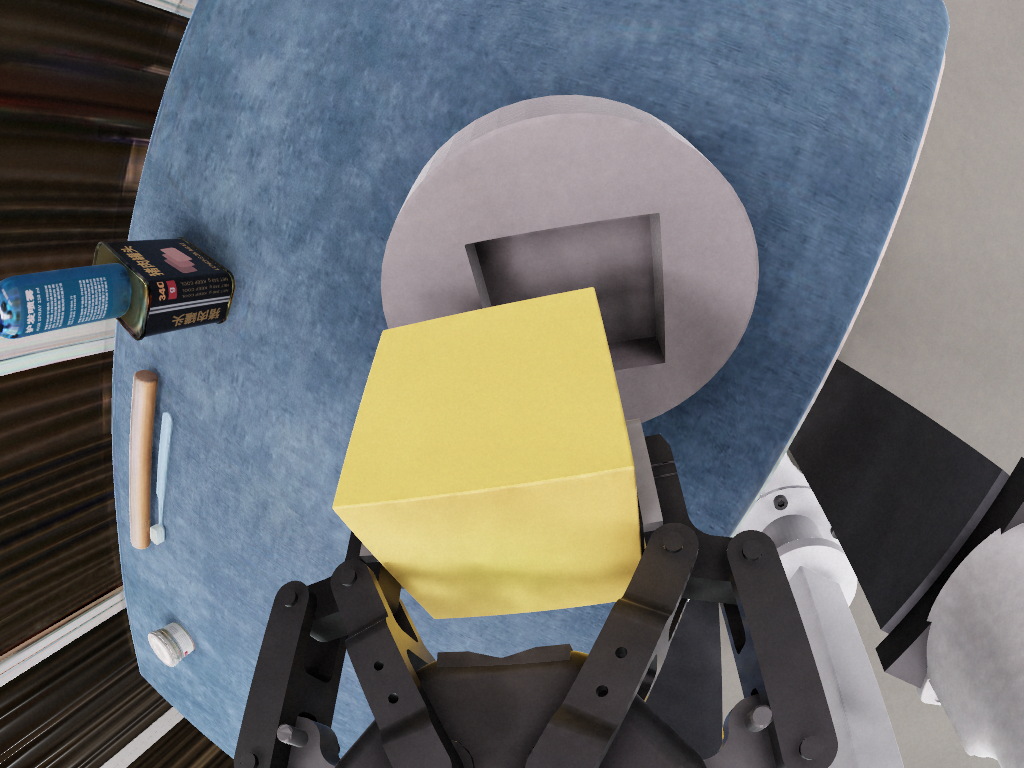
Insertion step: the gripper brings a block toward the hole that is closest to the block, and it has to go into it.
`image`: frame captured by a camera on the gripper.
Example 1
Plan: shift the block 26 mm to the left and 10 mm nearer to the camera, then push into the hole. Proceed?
Not yet. That move goes the wrong way. Shift the block 26 mm to the right and 10 mm nearer to the camera. Then guide it straight in.
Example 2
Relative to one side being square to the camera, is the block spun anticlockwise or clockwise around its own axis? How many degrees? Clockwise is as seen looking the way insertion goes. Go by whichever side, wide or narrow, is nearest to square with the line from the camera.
anticlockwise, 14°
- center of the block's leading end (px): (510, 387)
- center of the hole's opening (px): (575, 308)
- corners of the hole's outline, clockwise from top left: (464, 244), (659, 212), (665, 362), (505, 386)
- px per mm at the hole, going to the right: 2.6
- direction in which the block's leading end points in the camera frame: [0.00, -0.68, 0.74]
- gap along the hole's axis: 31 mm
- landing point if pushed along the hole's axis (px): (510, 333)
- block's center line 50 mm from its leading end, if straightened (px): (508, 505)
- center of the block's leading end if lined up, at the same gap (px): (583, 359)
